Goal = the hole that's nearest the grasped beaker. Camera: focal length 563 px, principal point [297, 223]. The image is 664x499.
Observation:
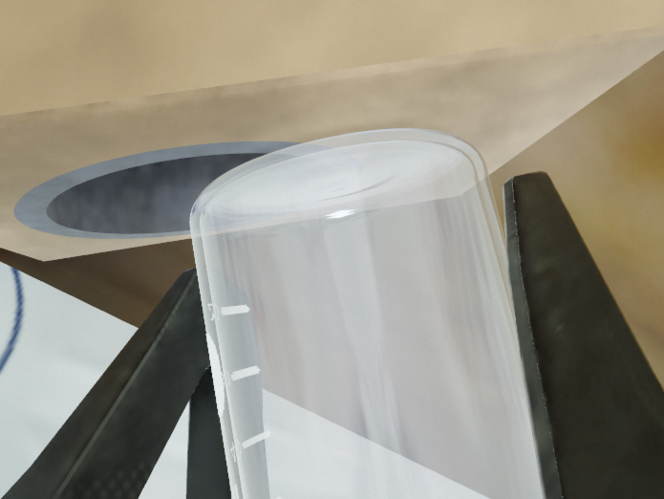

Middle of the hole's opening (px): [198, 201]
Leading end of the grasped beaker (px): [330, 173]
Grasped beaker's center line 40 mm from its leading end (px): [390, 466]
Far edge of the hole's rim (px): [215, 226]
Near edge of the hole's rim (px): [170, 159]
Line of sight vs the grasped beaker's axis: 76°
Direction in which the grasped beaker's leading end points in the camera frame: [-0.18, -0.97, 0.18]

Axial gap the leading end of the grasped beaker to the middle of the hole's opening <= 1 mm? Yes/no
Yes
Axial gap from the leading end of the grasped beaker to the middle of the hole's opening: 0.4 mm
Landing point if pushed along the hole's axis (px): [329, 170]

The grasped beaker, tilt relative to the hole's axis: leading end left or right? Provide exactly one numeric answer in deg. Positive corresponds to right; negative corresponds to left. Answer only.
-1

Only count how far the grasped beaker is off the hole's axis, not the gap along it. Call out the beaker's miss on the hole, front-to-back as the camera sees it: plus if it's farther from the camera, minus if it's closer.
-5.6 mm

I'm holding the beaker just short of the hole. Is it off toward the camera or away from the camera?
It's off toward the camera.
